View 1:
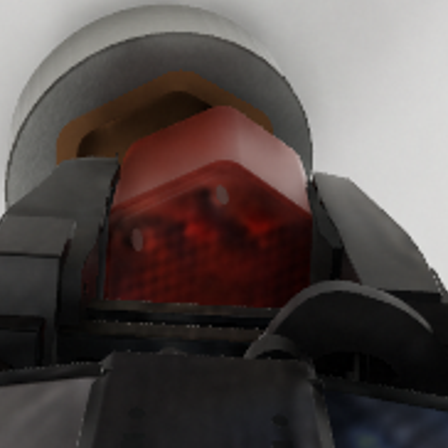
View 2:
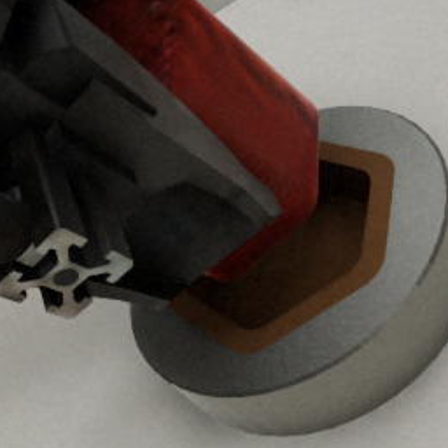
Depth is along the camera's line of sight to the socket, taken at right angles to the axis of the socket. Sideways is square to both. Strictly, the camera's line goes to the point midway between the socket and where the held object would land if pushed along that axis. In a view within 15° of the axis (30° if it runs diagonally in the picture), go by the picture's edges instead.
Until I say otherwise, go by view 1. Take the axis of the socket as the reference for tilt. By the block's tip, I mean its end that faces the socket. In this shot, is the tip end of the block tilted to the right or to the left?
It's tilted to the right.
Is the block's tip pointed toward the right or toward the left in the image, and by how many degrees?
Toward the right, 7.6°
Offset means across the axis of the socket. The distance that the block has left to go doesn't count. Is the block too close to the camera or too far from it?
Too far
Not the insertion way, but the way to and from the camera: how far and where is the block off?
2.8 mm too far from the camera
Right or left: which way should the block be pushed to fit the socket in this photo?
It should be pushed to the left.
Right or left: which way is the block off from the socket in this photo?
It's off to the right.
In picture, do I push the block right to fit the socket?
No
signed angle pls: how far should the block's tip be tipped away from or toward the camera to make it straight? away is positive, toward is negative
-15.9°
